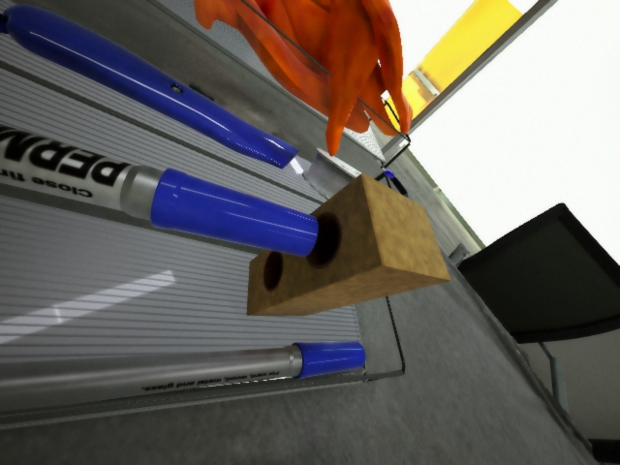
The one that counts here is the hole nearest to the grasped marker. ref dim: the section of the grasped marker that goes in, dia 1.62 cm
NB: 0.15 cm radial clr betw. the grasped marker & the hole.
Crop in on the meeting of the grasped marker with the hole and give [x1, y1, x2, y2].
[100, 90, 420, 410]
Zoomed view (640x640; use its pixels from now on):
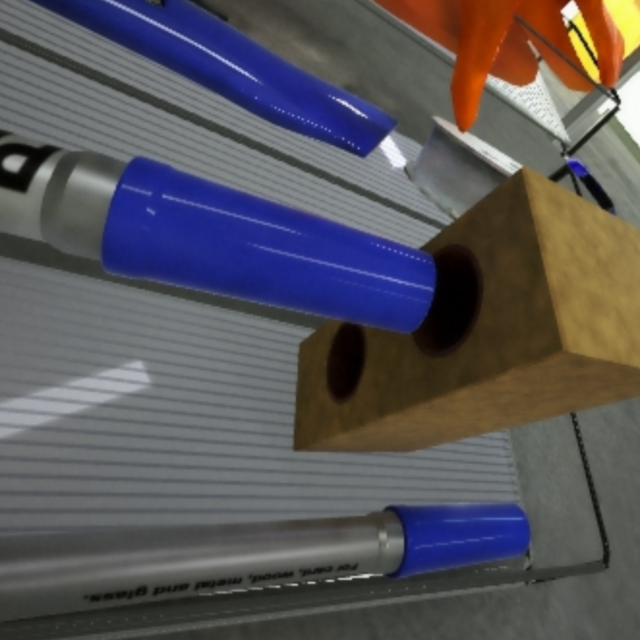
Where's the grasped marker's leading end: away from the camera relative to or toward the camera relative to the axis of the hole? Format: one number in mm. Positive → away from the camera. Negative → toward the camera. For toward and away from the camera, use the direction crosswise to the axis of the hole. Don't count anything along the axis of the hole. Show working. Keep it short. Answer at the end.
Leading end at [416, 292], hole at [442, 300]
Gap along the axis ≈ 4.7 mm
Pushed straight in, it lands at [436, 298]
Its miss has a component of 6.9 px away from the camera
Scale that way ≈ 3.12 px/mm
Offset = 6.9 / 3.12 = 2.2 mm
Final answer: 2.2
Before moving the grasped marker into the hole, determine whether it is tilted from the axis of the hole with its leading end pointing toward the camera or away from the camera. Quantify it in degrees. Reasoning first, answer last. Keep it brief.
If it were straight, the grasped marker would be seen about 57° from end-on
It's seen about 66° from end-on
Its rear end leans 66 - 57 = 9° away from the camera, so its leading end points toward the camera
Final answer: 9° toward
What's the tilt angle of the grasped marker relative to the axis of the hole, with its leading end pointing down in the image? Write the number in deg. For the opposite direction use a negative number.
0
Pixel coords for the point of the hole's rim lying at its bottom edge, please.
[429, 349]
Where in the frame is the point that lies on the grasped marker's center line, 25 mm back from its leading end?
[281, 256]
